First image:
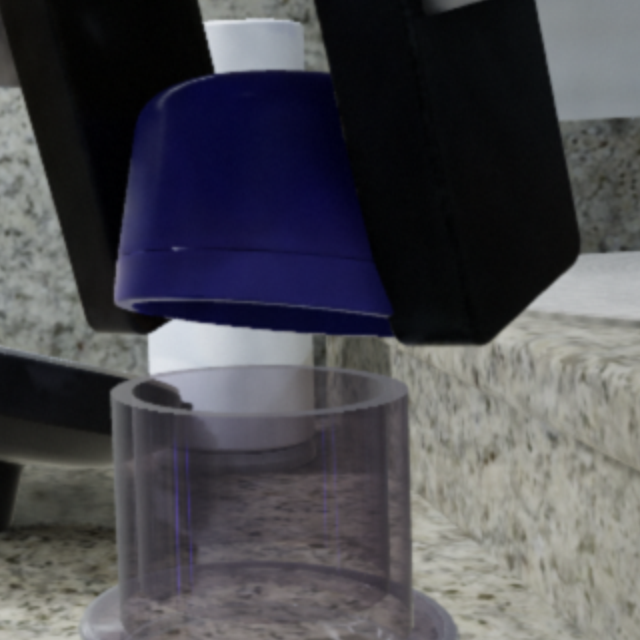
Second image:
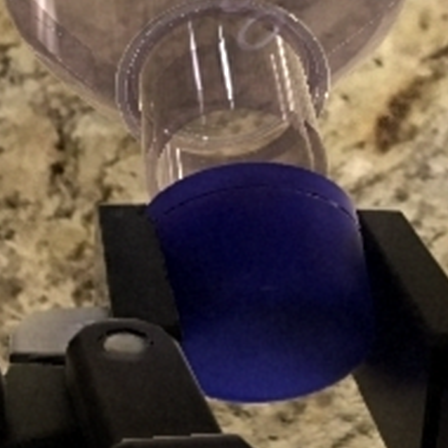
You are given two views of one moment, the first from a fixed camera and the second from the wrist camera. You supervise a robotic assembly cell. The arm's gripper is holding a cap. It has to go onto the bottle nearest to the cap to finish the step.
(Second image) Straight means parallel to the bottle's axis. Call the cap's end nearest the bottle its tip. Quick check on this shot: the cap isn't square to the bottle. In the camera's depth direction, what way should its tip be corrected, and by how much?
Away from the camera, 13.5°
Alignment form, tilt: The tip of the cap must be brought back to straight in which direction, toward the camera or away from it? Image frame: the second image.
The tip must be brought back 13.5° away from the camera.
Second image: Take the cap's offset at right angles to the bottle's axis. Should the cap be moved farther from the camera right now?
No
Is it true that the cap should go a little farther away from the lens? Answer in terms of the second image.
No
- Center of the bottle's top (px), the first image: (256, 388)
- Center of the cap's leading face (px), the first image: (278, 319)
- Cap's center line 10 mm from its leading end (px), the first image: (287, 210)
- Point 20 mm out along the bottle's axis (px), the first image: (248, 157)
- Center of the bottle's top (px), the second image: (235, 172)
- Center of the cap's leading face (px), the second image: (245, 228)
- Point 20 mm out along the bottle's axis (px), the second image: (250, 271)
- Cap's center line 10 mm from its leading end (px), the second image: (253, 290)
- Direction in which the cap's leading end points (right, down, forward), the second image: [0.03, -0.71, 0.70]
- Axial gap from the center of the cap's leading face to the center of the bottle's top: 5.3 mm
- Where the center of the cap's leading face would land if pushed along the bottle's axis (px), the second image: (241, 204)
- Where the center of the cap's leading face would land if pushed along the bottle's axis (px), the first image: (280, 377)
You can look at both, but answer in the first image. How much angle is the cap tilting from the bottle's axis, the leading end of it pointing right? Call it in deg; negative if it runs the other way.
-6.2
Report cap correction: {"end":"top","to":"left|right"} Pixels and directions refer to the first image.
{"end":"top","to":"left"}
